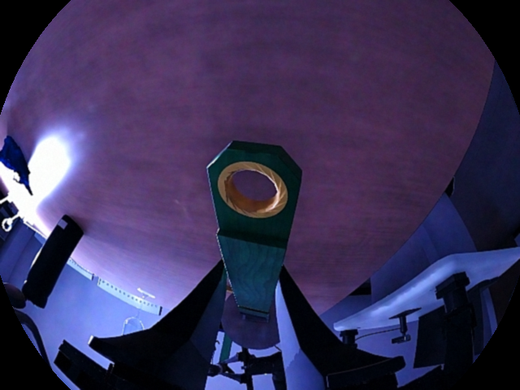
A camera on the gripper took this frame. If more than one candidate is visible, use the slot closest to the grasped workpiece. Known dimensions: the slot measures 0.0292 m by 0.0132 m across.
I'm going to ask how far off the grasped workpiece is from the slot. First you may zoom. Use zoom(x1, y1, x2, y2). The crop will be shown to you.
zoom(190, 250, 290, 350)
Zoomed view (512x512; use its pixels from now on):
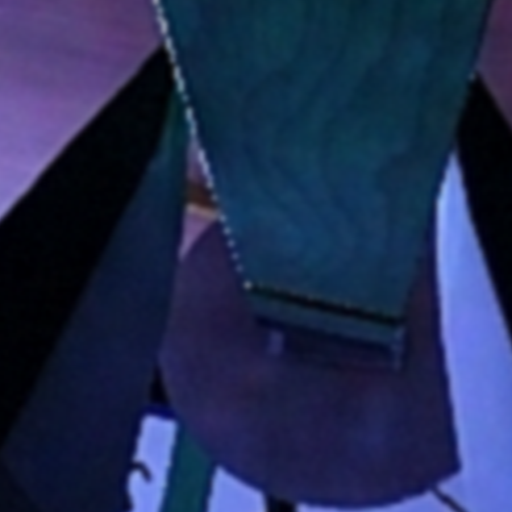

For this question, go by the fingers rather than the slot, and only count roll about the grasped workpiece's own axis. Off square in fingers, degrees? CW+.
+10°

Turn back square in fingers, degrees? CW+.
-10°

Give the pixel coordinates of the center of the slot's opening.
(337,334)

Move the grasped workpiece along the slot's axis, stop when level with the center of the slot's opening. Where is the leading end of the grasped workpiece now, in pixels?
(337,331)

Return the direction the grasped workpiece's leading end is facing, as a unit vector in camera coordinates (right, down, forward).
[-0.02, 0.75, 0.66]

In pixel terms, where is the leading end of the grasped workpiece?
(330,316)

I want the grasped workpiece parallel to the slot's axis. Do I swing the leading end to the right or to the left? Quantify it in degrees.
Right, 6 degrees

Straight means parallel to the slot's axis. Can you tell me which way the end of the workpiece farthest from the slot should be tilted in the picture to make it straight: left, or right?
Left

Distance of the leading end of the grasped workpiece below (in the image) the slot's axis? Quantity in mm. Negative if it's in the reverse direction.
-0.7

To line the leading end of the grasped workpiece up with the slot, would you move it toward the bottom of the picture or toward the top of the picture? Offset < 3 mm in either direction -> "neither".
neither

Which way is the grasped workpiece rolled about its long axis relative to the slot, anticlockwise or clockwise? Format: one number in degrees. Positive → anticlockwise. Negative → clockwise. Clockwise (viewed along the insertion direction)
-5

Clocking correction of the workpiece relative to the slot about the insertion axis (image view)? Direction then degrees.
CCW 5 deg

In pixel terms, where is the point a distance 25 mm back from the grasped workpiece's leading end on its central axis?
(330,288)

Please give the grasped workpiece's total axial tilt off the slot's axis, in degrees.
6 degrees
